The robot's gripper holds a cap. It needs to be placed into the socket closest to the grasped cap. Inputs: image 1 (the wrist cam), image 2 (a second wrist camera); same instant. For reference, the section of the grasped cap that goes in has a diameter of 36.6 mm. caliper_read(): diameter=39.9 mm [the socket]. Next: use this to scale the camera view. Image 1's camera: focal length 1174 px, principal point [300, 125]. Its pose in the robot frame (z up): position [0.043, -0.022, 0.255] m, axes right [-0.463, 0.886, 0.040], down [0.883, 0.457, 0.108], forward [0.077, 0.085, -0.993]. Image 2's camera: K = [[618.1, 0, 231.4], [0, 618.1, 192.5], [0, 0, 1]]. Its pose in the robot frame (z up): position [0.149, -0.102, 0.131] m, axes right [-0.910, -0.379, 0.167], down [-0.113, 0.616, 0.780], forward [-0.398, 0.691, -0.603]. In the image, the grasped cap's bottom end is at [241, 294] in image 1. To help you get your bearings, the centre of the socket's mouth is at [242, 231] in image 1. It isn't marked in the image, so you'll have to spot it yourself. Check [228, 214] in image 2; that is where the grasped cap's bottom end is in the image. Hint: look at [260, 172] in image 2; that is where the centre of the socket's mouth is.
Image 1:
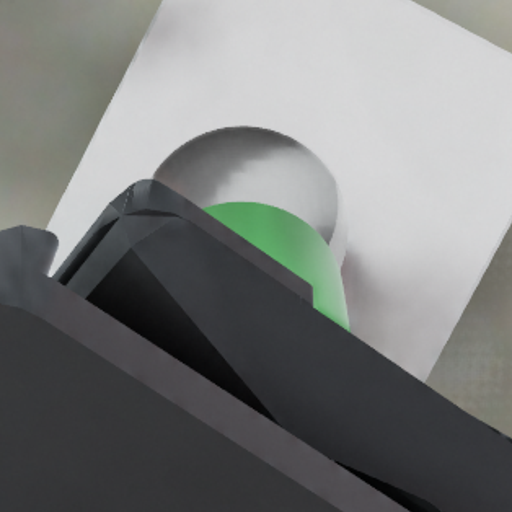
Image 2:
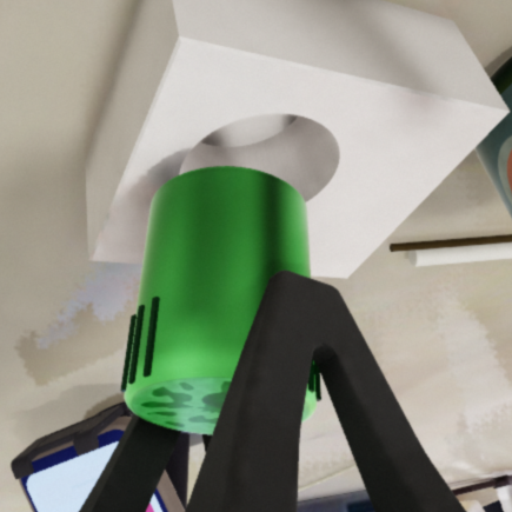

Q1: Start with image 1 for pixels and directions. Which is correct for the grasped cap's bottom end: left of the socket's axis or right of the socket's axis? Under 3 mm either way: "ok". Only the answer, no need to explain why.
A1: ok
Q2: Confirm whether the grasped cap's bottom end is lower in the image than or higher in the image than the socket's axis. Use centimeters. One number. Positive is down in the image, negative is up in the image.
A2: 0.95
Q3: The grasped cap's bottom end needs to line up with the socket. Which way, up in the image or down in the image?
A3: up
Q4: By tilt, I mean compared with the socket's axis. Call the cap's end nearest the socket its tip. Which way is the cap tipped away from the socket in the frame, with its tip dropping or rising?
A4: rising
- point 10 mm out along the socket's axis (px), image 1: [242, 242]
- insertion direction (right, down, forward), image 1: [-0.04, -0.11, 0.99]
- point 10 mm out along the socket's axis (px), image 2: [268, 204]
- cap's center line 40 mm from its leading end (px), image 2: [221, 382]
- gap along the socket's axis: 1.07 cm
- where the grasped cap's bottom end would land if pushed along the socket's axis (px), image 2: [221, 179]
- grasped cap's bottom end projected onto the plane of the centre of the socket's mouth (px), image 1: [242, 280]
